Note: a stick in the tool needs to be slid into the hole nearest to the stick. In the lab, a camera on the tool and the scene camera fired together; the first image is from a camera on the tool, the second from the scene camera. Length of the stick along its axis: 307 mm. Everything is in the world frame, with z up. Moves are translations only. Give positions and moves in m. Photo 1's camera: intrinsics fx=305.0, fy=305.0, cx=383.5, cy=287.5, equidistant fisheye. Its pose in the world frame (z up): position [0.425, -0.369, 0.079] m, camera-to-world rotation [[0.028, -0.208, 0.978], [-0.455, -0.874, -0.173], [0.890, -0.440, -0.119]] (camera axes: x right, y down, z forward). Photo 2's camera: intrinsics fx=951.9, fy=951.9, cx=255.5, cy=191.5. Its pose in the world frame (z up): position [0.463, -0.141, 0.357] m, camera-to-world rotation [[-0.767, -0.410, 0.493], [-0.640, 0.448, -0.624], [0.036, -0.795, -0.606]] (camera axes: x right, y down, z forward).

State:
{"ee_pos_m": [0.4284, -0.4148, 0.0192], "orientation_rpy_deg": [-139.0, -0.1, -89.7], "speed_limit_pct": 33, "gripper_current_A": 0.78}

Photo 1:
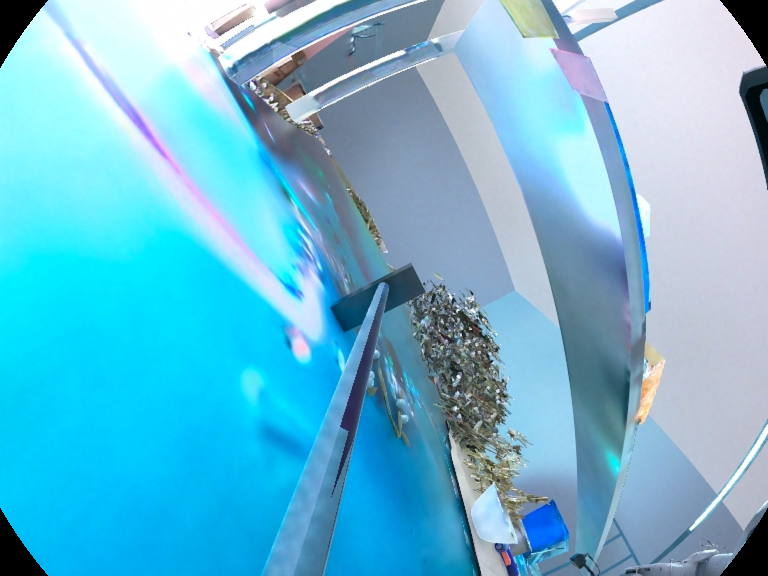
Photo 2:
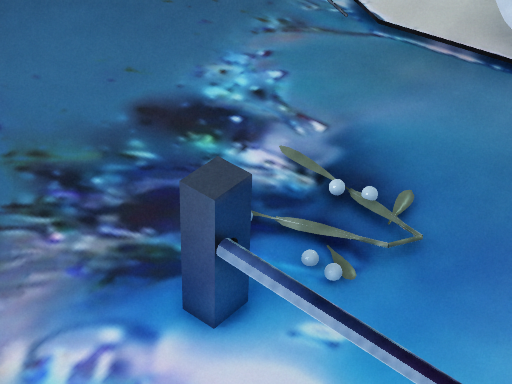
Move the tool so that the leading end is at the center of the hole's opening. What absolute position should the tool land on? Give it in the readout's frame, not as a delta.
[0.4289, -0.4206, 0.0141]

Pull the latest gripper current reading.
0.78 A

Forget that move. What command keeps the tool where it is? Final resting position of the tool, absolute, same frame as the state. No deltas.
[0.4284, -0.4148, 0.0192]
